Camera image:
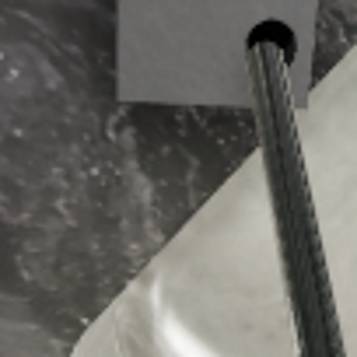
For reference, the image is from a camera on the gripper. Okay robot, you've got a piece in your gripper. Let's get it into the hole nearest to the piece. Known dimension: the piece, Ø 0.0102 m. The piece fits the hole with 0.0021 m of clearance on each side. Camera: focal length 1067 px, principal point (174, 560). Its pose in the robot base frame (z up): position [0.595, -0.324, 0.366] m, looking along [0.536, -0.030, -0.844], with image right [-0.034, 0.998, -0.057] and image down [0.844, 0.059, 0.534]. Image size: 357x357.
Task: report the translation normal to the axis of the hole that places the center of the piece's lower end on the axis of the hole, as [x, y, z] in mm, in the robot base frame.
[-2.7, 1.6, 0.0]
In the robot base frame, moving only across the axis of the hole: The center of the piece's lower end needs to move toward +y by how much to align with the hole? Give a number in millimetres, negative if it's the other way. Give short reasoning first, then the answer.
Move to the right ≈ 1.7 mm, along [-0.03, 1.00, 0.00]
Move toward the bottom of the picture ≈ -2.7 mm, along [1.00, 0.03, 0.00]
y: 1.7 × 1.0 + -2.7 × 0.03 = 1.6 mm
Answer: +1.6
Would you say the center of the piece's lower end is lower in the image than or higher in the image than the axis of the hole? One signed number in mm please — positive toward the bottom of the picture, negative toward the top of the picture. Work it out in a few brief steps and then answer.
Leading end at (264, 60), hole at (270, 47)
Gap along the axis ≈ 3.9 mm
Pushed straight in, it lands at (264, 58)
Its miss has a component of 10.5 px toward the bottom of the picture
Scale that way ≈ 3.92 px/mm
Offset = 10.5 / 3.92 = 2.7 mm
Answer: +2.7
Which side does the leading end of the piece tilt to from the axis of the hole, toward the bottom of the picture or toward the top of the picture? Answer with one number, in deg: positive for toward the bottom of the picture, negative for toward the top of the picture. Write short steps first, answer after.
Leading end at (264, 60)
50 mm back along its center line: (281, 150)
If it were straight, that would be at (267, 89)
The difference has a component of 62.5 px toward the bottom of the picture
At about 4.39 px/mm, that's 62.5 / 4.39 = 14.2 mm
Its back end leans asin(14.2 / 50) = 16° that way, so its leading end points toward the top of the picture
Answer: -16
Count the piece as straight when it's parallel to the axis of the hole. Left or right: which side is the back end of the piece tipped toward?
Right
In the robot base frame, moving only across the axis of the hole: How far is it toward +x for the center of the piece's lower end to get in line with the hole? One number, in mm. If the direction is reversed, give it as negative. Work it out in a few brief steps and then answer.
Move to the right ≈ 1.7 mm, along [-0.03, 1.00, 0.00]
Move toward the bottom of the picture ≈ -2.7 mm, along [1.00, 0.03, 0.00]
x: 1.7 × -0.03 + -2.7 × 1.0 = -2.8 mm
Answer: -2.8
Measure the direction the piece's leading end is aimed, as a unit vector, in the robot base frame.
[-0.28, -0.09, -0.95]
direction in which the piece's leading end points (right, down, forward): [-0.03, -0.75, 0.66]
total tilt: 17 degrees
